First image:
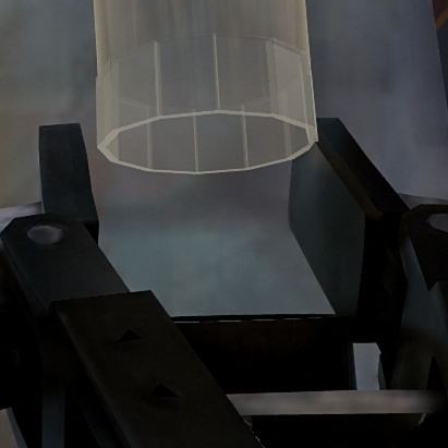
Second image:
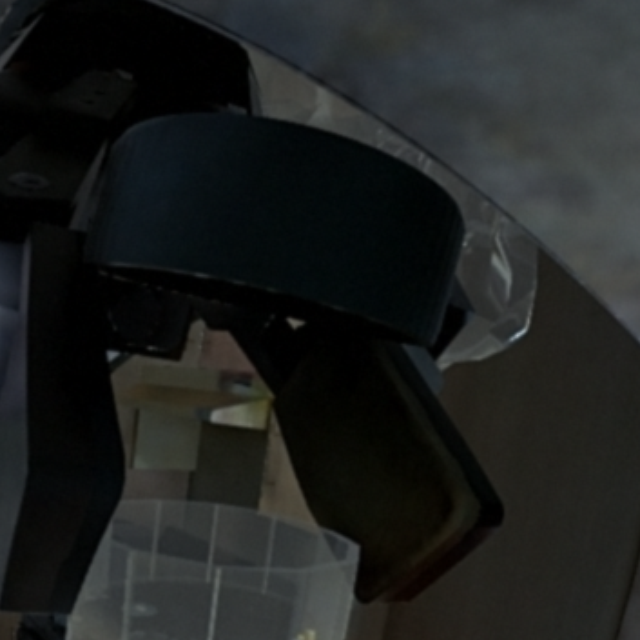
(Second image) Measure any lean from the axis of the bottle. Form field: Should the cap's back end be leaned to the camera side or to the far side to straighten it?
The back end should be leaned 6° to the far side.
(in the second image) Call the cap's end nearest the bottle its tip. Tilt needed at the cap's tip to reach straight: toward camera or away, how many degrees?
Toward, 6°
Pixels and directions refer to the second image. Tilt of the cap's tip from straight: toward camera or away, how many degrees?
Away, 6°
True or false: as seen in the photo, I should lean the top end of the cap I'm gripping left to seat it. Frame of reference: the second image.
True
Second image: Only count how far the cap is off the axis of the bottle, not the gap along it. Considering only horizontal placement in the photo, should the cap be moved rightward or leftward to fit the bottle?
It should be moved leftward.
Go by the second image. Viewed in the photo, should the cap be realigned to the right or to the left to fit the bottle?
Left
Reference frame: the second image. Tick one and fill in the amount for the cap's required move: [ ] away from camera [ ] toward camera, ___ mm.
Away from camera, 2 mm
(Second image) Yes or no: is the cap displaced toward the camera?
Yes
